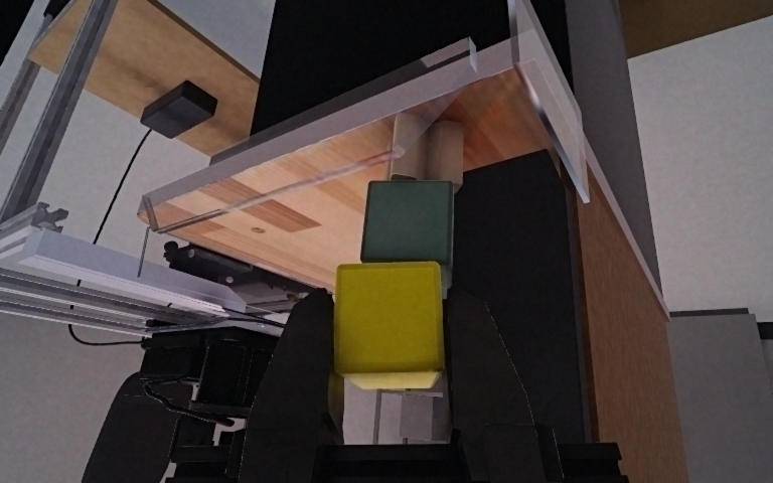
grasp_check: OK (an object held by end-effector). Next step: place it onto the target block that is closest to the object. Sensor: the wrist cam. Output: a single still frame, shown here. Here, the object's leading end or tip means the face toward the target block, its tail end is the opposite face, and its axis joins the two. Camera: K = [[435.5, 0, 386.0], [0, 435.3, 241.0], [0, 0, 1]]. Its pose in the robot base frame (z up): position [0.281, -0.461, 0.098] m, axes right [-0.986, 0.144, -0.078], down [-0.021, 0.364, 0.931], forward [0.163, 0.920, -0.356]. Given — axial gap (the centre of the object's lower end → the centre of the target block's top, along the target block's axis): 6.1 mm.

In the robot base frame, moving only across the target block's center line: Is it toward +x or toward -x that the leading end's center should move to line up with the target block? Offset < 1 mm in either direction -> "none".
-x
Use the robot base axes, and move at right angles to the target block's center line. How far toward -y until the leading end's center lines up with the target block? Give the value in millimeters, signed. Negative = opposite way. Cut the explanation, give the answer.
-2.8
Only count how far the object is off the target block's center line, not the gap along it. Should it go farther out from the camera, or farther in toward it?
Farther out from the camera, 2.1 mm.
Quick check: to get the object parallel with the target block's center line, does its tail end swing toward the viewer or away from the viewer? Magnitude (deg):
Away, 1°
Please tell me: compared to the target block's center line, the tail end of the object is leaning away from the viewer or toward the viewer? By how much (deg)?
Toward, 1°
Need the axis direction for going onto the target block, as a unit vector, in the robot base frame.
[0.00, 0.00, -1.00]
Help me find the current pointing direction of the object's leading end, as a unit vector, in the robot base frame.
[0.09, 0.01, -1.00]
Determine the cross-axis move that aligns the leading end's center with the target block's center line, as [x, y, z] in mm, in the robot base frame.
[-4.9, 2.8, 0.0]
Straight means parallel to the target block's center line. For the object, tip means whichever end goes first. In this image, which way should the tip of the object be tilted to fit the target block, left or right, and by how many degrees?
Right, 5 degrees
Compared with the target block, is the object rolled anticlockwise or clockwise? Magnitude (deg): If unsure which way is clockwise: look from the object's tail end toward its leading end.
Clockwise, 5°
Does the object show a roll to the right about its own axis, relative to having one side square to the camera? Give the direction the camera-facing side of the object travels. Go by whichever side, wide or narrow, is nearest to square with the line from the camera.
No
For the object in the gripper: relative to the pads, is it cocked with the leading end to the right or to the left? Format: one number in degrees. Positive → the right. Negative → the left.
0
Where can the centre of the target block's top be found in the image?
[408, 276]
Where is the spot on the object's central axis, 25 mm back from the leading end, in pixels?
[393, 368]
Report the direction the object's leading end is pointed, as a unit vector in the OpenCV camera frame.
[-0.01, -0.92, 0.38]
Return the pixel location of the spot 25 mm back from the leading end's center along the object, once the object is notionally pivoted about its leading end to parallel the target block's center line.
[386, 368]
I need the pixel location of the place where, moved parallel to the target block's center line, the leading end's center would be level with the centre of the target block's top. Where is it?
[393, 273]
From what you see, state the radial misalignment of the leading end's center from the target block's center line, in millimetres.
5.7 mm
